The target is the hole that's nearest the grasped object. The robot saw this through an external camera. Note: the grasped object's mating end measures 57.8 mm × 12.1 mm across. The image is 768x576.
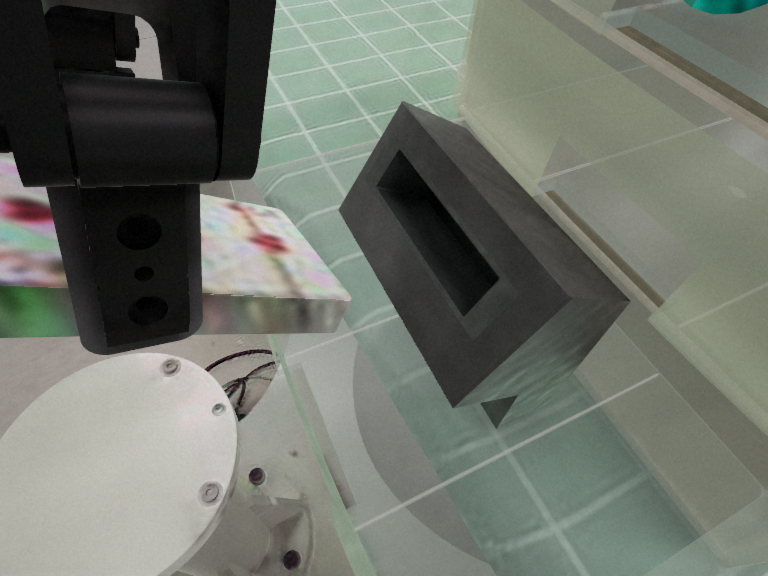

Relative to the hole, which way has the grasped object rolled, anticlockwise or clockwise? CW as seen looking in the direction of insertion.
Anticlockwise

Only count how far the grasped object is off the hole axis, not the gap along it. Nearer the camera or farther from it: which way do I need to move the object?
Nearer the camera.

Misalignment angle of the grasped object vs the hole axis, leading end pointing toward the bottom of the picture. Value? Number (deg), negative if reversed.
1

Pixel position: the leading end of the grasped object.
(308, 264)

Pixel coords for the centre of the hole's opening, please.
(428, 225)

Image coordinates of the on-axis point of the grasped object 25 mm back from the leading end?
(235, 256)

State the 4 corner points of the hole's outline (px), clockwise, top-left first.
(399, 148), (499, 278), (463, 317), (375, 186)

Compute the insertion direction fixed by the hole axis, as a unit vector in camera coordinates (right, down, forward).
[0.75, 0.04, 0.66]

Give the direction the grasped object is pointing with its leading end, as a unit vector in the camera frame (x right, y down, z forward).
[0.75, 0.06, 0.66]

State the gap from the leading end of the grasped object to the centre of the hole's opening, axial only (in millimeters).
25

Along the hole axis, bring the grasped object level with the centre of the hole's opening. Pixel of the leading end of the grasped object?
(367, 269)

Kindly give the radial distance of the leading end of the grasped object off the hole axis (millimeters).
33
